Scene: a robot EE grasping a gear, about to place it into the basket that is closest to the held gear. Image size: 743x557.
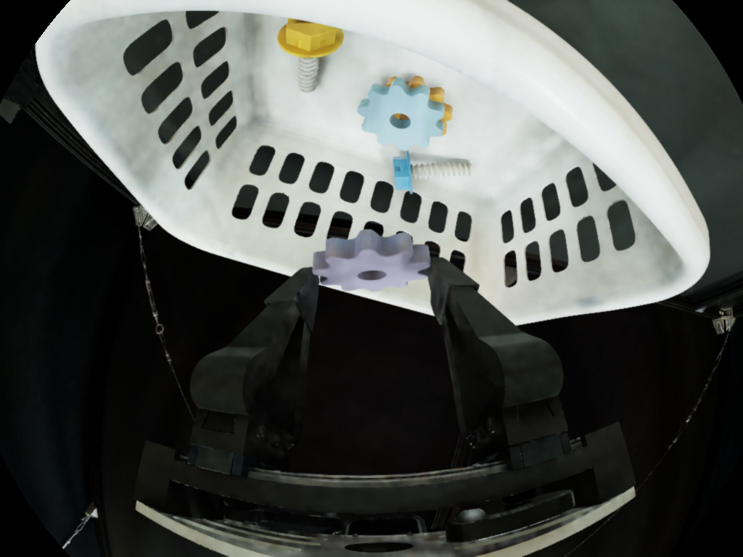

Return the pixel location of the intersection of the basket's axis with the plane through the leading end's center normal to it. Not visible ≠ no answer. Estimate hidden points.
(372, 248)
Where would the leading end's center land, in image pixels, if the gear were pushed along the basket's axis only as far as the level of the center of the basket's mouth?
(375, 237)
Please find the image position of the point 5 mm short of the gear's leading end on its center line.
(371, 267)
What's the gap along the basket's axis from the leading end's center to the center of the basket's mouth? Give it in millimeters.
10.2 mm
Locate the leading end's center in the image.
(371, 257)
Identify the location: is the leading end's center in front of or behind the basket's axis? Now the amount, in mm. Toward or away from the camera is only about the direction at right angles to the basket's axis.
10.9 mm behind
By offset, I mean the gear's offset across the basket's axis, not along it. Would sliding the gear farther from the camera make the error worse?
Yes
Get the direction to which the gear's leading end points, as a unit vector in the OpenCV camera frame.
[-0.04, -0.94, 0.33]
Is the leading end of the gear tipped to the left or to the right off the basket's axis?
left
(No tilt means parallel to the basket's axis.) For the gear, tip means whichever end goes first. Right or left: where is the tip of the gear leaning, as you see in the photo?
left
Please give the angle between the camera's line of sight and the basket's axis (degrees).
63.9
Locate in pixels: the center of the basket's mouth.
(377, 227)
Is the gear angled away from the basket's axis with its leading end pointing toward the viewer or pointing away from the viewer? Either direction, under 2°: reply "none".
away
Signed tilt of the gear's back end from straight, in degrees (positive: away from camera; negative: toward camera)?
-4.3°
